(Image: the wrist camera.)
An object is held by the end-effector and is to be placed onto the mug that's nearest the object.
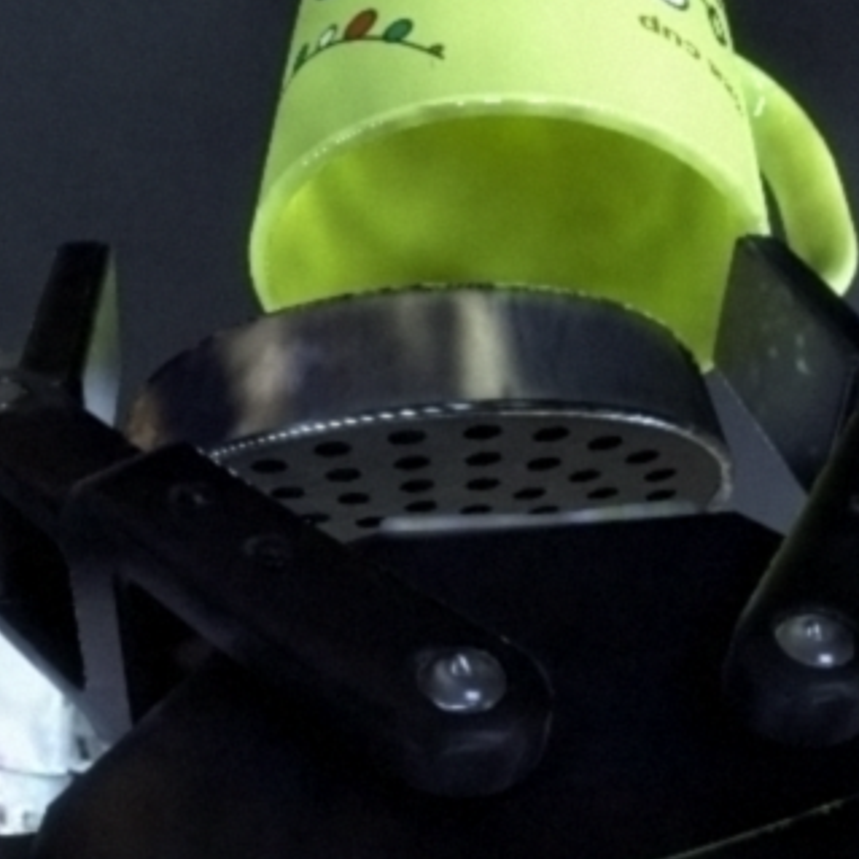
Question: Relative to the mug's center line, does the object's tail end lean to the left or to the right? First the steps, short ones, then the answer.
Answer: Leading end at [415, 421]
10 mm back along its center line: [421, 483]
If it were straight, that would be at [410, 480]
The difference has a component of 10.7 px to the right
At about 6.88 px/mm, that's 10.7 / 6.88 = 1.6 mm
Its tail end leans asin(1.6 / 10) = 9° that way, so its leading end points to the left
Answer: Right
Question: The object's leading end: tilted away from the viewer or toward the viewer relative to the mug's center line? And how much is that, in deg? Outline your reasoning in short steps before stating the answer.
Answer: If it were straight, the object would be seen about 59° from end-on
It's seen about 67° from end-on
Its tail end leans 67 - 59 = 8° away from the viewer, so its leading end points toward the viewer
Answer: Toward, 8°
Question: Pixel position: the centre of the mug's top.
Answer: [512, 292]
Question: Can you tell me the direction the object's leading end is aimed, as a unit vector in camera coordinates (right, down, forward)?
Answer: [-0.06, -0.83, 0.56]
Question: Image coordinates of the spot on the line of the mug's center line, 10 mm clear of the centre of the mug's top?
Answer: [511, 342]
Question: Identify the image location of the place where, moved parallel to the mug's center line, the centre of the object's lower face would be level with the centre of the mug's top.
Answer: [425, 286]
